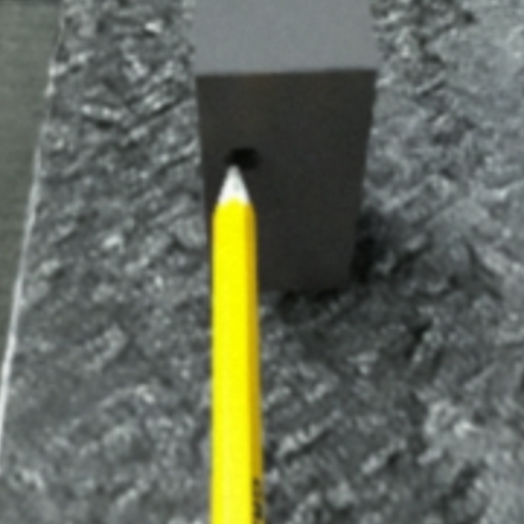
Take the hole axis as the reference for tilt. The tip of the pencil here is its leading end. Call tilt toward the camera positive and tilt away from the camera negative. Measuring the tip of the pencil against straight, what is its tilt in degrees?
-5°
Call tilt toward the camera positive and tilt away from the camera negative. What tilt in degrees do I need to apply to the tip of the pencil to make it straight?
+5°
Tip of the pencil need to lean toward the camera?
Yes
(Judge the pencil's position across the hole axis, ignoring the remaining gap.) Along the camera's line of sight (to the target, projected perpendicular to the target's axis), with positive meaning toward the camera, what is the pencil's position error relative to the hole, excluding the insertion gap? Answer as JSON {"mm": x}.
{"mm": 4}
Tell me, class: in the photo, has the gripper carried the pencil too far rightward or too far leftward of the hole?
It has carried it too far leftward.
